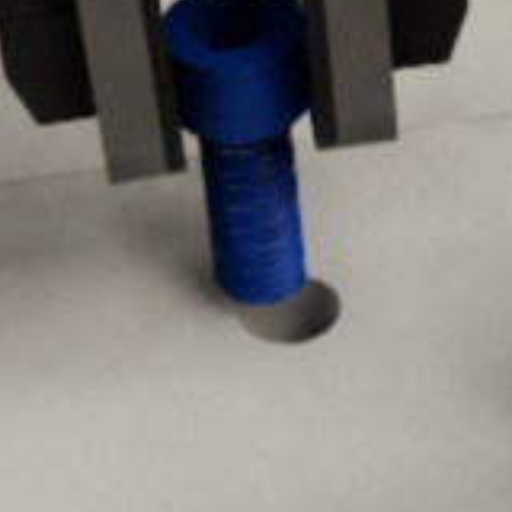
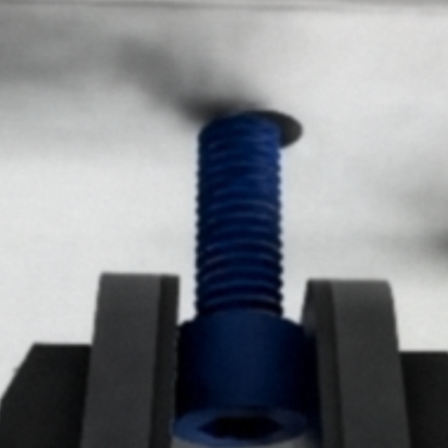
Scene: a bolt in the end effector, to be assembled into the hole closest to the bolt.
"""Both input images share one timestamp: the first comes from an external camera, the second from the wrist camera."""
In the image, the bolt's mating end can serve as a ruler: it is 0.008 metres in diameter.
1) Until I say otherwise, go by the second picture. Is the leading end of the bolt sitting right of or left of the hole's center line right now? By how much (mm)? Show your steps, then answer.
Leading end at [238, 133], hole at [257, 132]
Gap along the axis ≈ 1.6 mm
Pushed straight in, it lands at [238, 118]
Its miss has a component of 18.5 px left
Scale that way ≈ 9.99 px/mm
Offset = 18.5 / 9.99 = 1.9 mm
Answer: Left, 1.9 mm
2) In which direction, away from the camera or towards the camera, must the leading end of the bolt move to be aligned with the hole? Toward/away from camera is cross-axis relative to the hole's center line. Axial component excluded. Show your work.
The second picture: leading end at [238, 133], hole at [257, 132]
The first picture: leading end at [260, 277], hole at [288, 308]
Let g be the gap along the axis, d the offset away from the second picture's camera, and s the offset to the right in the second picture
s ≈ -1.8 mm
In the second picture it looks 0.1 mm out along the axis: 0.89 g + 0.46 d = 0.1
In the first picture it looks 3.0 mm out along the axis: 0.75 g - 0.66 d + 0.08 s = 3.0
Solving: g = 1.6 mm, d = -2.9 mm
Answer: Away
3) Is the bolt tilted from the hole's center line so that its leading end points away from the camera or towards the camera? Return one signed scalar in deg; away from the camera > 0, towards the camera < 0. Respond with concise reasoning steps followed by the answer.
Leading end at [238, 133]
20 mm back along its center line: [239, 333]
If it were straight, that would be at [239, 334]
The difference has a component of 0.8 px towards the camera
At about 3.79 px/mm, that's 0.8 / 3.79 = 0.2 mm
Its rear end leans asin(0.2 / 20) = 1° that way, so its leading end points away from the camera
Answer: 1
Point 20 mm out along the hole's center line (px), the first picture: [271, 133]
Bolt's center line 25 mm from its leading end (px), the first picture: [236, 53]
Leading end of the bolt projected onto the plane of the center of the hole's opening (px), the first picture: [262, 290]
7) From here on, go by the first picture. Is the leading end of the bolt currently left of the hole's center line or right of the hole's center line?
Left
